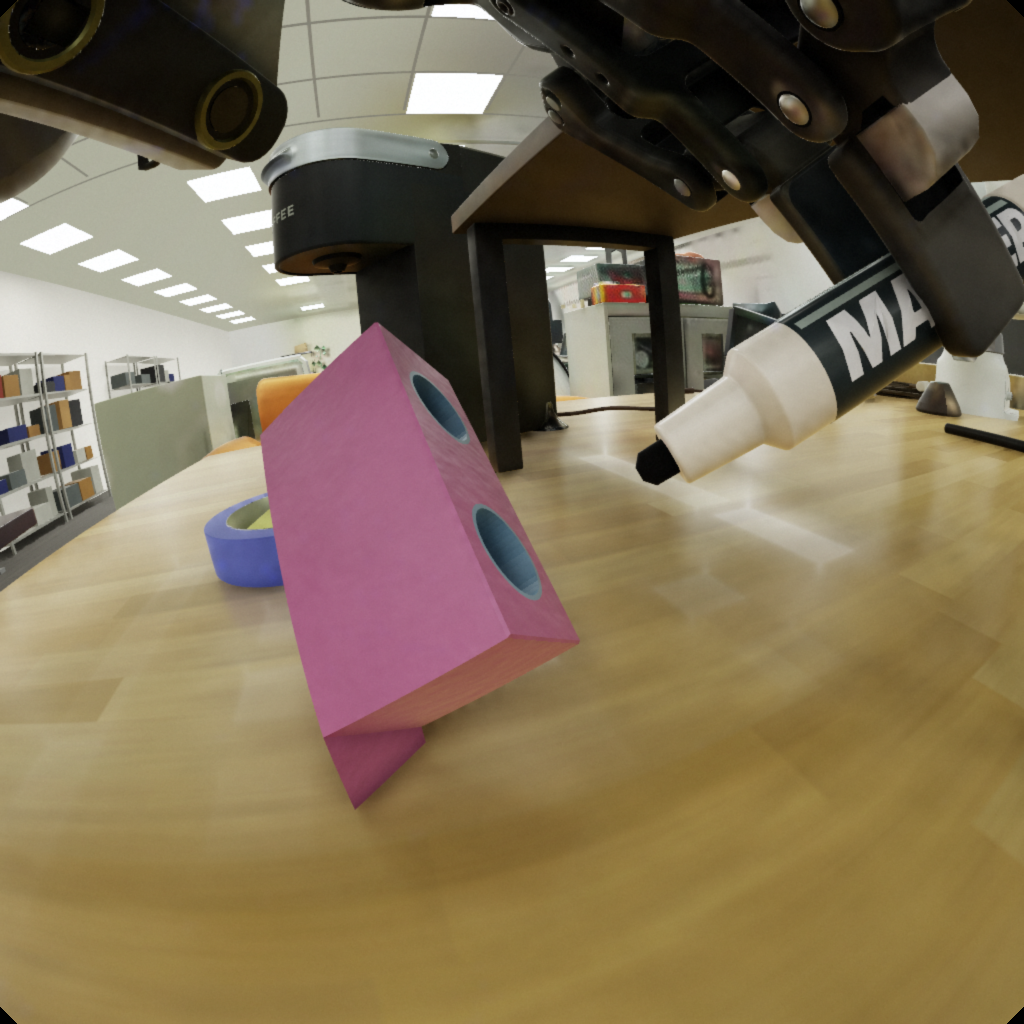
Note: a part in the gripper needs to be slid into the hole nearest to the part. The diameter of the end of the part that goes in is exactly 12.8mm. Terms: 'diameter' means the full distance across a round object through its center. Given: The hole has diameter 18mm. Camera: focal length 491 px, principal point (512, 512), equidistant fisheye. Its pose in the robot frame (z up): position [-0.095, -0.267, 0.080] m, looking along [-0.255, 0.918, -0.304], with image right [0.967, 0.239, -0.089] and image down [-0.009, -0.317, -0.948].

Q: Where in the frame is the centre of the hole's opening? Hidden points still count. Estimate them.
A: (508, 550)

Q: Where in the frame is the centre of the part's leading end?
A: (639, 474)

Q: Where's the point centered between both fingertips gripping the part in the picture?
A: (949, 327)

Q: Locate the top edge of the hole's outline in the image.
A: (480, 508)

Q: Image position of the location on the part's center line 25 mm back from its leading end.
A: (771, 392)

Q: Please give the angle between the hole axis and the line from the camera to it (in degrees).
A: 72

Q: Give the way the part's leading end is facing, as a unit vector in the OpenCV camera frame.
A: [-0.82, 0.51, 0.26]

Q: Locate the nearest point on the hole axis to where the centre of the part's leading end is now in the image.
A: (633, 466)

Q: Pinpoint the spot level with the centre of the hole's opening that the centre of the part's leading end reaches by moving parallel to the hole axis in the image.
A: (504, 564)

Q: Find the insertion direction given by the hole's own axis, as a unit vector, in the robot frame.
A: [-0.84, -0.13, -0.53]

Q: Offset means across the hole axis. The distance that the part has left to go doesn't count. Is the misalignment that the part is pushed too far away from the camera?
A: No

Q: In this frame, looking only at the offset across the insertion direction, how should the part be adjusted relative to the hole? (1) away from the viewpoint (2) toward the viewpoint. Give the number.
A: 1

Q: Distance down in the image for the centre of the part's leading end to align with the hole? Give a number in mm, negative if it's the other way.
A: -1.6

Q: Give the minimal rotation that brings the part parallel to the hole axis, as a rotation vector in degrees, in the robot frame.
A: [0, -3, 1]
